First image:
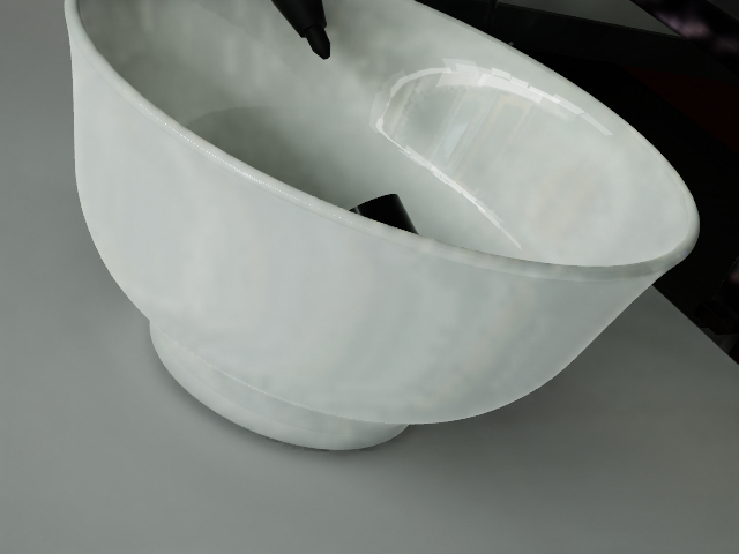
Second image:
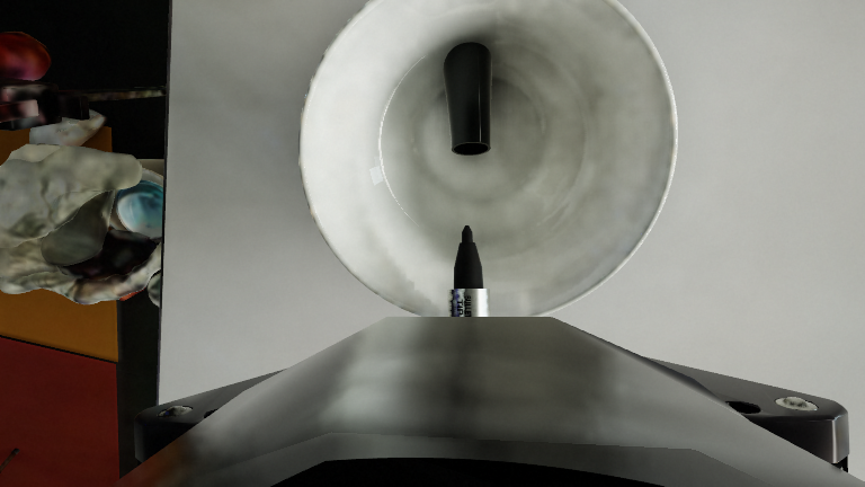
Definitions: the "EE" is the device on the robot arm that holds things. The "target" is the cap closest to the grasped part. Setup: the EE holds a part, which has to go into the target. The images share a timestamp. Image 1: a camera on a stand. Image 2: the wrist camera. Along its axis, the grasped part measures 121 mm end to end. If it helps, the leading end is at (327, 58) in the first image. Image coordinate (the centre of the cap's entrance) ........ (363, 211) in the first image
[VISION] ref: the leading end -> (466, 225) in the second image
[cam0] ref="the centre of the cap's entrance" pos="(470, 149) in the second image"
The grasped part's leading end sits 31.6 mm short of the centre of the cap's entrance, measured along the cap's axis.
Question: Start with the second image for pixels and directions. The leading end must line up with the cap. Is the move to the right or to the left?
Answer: Right
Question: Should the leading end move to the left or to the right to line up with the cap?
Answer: Right
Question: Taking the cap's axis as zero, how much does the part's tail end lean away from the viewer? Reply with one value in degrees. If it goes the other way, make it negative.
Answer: 0
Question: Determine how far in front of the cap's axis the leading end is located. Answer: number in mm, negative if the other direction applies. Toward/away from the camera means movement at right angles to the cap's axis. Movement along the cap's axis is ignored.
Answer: 6.4
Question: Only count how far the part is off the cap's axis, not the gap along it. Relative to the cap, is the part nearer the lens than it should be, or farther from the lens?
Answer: Nearer
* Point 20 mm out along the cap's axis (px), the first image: (322, 124)
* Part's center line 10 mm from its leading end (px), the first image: (307, 16)
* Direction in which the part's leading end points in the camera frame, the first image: [0.42, 0.89, -0.16]
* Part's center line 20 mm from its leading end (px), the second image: (468, 279)
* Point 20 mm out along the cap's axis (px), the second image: (472, 198)
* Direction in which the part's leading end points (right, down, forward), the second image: [-0.02, -0.99, 0.14]
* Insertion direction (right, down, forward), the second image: [-0.02, -0.99, 0.15]
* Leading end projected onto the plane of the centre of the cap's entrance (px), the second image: (464, 143)
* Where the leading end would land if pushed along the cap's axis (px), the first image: (392, 196)
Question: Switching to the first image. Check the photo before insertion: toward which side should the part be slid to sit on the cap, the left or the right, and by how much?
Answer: The left, 6.5 mm
